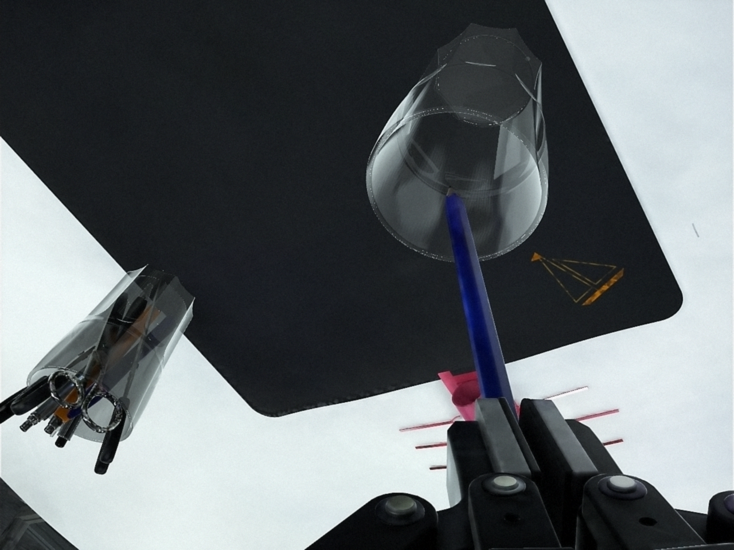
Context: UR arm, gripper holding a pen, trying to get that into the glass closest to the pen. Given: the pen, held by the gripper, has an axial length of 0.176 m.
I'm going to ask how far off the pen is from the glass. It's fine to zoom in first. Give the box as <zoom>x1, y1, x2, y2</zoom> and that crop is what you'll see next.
<zoom>320, 20, 670, 370</zoom>
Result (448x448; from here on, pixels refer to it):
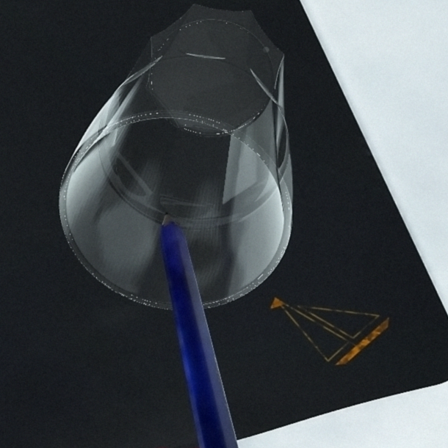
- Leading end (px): [166, 212]
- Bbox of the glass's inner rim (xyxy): [64, 119, 284, 306]
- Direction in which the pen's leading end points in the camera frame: [0.01, -0.50, 0.87]
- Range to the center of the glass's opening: 31.3 cm
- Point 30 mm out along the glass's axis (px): [157, 270]
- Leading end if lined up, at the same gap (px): [169, 225]
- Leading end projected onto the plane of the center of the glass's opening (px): [168, 206]
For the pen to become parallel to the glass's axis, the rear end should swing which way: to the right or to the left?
Left
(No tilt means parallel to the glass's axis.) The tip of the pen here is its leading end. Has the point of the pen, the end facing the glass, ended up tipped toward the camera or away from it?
Away from it
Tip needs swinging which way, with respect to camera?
Toward the camera.
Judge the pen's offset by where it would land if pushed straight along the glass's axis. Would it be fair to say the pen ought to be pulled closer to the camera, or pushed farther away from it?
pushed
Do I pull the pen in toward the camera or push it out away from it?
Push it out away from the camera, 5 mm.
